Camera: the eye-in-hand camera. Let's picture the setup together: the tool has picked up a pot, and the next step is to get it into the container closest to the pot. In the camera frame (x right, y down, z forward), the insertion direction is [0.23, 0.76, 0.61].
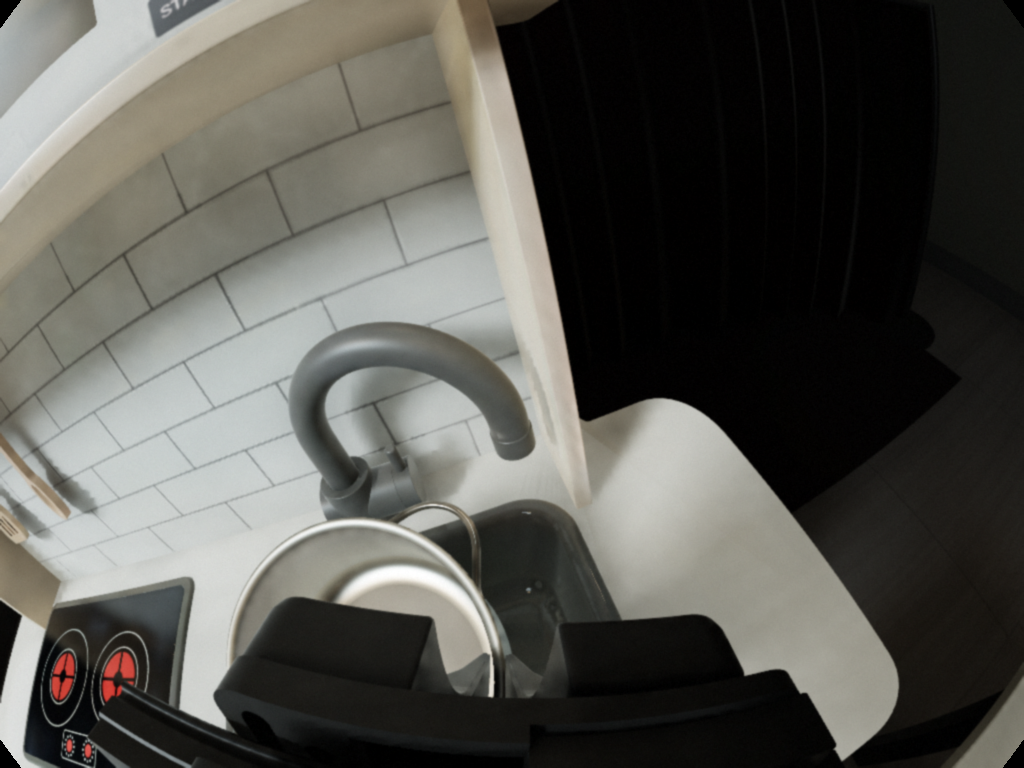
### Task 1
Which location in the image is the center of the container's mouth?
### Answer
(390, 678)

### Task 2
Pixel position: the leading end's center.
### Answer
(398, 669)

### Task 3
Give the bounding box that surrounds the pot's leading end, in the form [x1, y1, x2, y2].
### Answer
[312, 570, 503, 766]

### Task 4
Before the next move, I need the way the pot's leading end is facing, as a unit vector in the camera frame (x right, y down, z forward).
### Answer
[0.18, 0.58, 0.79]

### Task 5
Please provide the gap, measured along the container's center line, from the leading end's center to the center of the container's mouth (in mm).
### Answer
21.1 mm

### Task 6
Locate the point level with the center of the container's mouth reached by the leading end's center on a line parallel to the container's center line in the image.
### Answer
(416, 678)

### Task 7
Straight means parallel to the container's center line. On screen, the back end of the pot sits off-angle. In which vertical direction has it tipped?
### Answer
Down

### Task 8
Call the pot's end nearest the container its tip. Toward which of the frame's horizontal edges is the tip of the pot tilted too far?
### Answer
Toward the top edge

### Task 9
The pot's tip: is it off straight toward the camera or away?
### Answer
Away, by 8°.

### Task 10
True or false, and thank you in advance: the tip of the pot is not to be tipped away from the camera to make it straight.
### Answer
True

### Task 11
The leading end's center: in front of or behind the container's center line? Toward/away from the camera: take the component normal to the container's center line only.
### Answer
in front

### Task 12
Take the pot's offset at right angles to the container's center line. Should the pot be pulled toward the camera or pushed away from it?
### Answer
pushed
